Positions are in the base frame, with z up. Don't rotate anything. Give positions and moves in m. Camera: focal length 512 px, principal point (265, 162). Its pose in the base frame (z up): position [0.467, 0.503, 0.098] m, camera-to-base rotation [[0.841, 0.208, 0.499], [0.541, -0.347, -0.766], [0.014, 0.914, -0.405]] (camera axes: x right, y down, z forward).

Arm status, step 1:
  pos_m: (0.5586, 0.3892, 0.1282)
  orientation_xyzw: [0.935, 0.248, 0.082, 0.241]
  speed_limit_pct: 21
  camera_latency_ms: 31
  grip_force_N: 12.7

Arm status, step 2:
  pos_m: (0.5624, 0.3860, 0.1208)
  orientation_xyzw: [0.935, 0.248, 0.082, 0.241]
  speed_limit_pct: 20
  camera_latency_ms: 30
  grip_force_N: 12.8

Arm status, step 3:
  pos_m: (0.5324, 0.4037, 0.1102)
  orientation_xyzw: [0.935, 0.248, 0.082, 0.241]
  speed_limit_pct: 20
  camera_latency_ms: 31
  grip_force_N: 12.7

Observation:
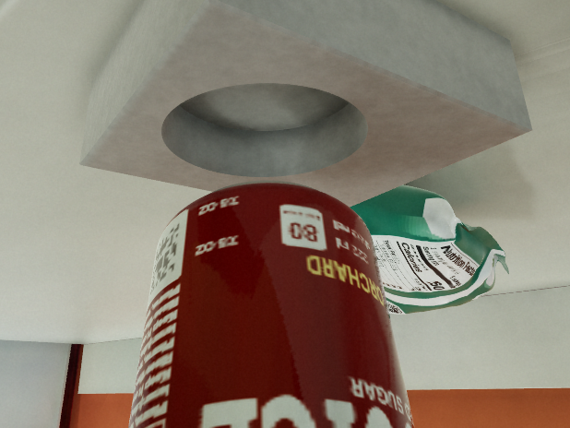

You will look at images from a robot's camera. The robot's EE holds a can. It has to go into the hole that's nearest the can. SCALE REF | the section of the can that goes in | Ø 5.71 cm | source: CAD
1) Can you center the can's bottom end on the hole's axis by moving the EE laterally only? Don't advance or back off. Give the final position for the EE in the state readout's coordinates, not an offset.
(0.5305, 0.4074, 0.1102)

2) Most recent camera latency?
31 ms

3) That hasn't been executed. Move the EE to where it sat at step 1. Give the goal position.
(0.5586, 0.3892, 0.1282)
